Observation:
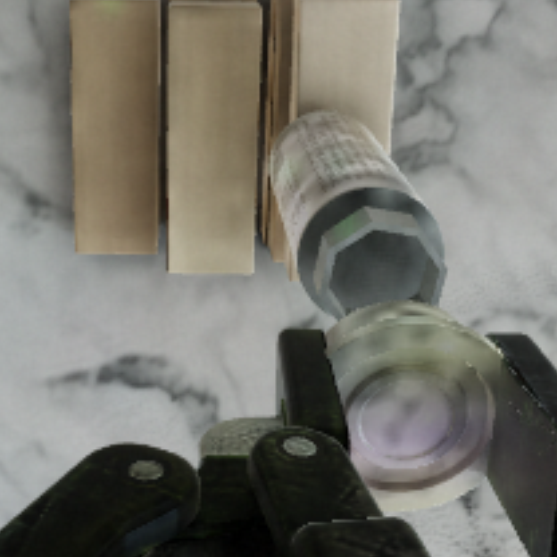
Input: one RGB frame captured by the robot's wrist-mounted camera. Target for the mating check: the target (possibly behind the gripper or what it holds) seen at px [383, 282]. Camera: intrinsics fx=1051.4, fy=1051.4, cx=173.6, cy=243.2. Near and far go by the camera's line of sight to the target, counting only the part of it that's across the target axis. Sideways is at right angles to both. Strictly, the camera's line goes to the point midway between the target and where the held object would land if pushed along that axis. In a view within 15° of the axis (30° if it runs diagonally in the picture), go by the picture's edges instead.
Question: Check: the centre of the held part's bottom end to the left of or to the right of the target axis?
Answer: Left
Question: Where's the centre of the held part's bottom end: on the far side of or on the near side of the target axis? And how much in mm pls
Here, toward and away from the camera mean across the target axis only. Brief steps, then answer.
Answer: Leading end at (392, 375), target at (383, 282)
Gap along the axis ≈ 23.5 mm
Pushed straight on, it lands at (368, 319)
Its miss has a component of 27.9 px to the far side
Scale that way ≈ 5.01 px/mm
Offset = 27.9 / 5.01 = 5.6 mm
Answer: Far side, 5.6 mm
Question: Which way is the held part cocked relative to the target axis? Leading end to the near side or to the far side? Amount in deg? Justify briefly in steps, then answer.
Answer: Leading end at (392, 375)
10 mm back along its center line: (403, 411)
If it were straight, that would be at (404, 403)
The difference has a component of 7.1 px to the far side
At about 5.76 px/mm, that's 7.1 / 5.76 = 1.2 mm
Its back end leans asin(1.2 / 10) = 7° that way, so its leading end points to the near side
Answer: Near side, 7°
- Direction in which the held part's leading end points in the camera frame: [0.01, -0.45, 0.89]
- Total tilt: 8°
